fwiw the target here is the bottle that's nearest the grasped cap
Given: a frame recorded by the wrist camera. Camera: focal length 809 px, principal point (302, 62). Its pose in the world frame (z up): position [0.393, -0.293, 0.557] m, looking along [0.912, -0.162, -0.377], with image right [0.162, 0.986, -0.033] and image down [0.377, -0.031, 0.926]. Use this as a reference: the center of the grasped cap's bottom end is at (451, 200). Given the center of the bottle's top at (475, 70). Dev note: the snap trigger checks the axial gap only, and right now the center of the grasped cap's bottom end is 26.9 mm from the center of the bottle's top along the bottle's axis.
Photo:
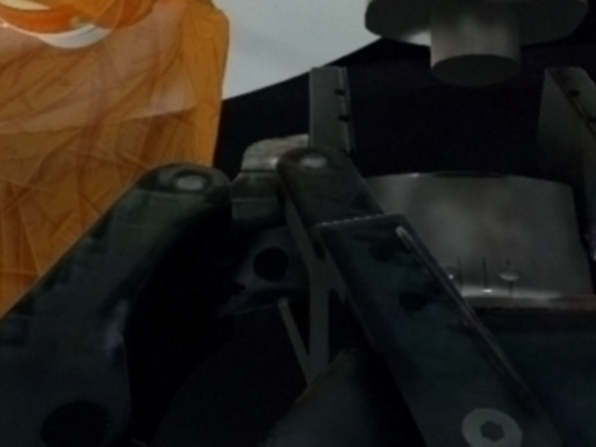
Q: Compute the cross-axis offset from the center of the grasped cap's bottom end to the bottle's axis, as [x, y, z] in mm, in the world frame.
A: [0.1, 5.8, 0.0]

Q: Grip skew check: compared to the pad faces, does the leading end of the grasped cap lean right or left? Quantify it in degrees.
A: Right, 1 degree

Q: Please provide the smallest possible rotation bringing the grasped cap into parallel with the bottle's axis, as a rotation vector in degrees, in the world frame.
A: [2, 7, 0]

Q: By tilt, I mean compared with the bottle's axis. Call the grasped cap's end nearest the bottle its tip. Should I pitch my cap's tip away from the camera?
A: No.

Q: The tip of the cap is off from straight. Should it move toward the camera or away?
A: toward

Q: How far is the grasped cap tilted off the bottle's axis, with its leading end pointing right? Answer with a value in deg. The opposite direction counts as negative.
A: -2

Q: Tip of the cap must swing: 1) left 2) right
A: 2

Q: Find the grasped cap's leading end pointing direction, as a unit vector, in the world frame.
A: [0.13, -0.03, -0.99]
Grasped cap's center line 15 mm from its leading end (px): (457, 278)
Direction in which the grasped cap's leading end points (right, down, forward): [0.02, -0.87, 0.49]
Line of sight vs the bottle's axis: 69 degrees
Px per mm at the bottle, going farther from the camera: 1.8
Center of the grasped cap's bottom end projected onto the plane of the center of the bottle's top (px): (447, 71)
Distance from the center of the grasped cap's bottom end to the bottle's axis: 6 mm
